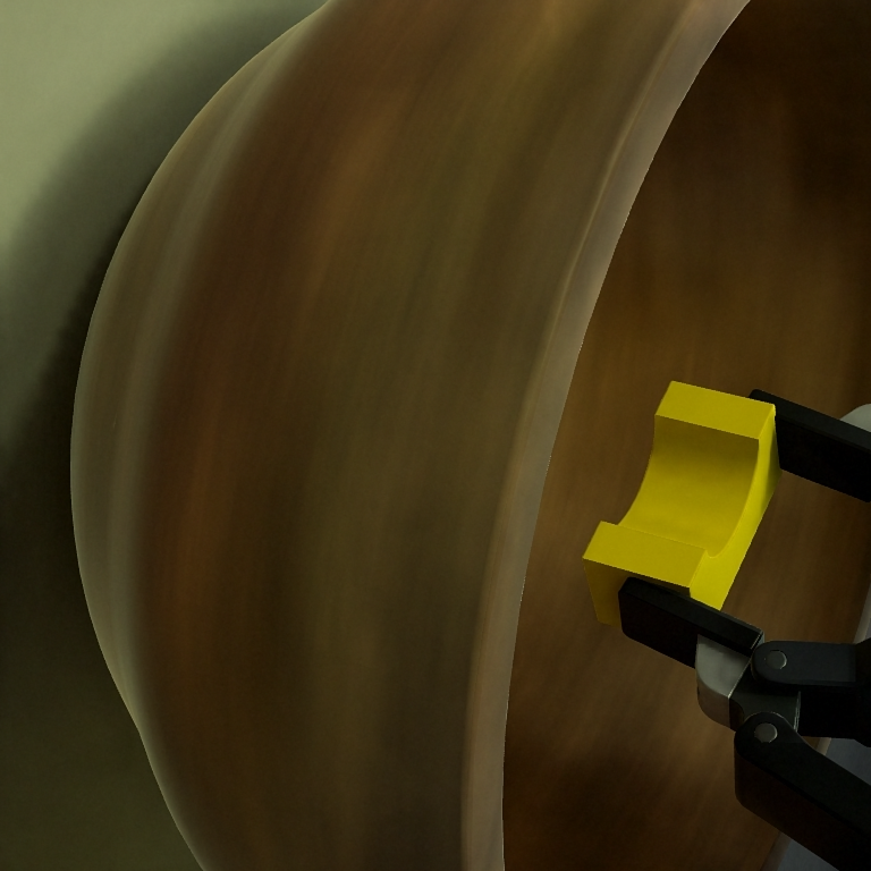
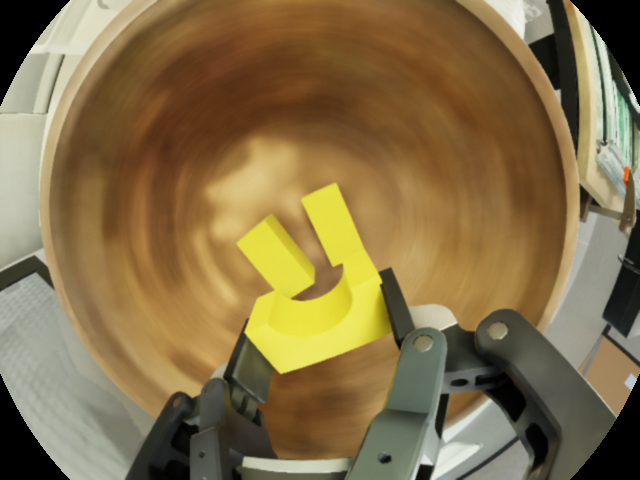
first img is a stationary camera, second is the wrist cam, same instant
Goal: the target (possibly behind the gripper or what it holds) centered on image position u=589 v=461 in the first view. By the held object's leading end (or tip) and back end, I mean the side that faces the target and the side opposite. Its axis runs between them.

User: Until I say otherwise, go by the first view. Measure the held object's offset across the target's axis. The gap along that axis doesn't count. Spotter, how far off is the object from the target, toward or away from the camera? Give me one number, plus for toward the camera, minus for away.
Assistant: -18.8 mm

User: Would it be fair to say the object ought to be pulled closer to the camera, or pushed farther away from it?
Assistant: pulled

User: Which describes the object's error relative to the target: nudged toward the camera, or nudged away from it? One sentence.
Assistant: It's nudged away from the camera.

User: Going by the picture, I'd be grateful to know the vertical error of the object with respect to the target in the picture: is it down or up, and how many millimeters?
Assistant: Down, 6.9 mm

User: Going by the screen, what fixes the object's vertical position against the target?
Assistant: Bring it higher
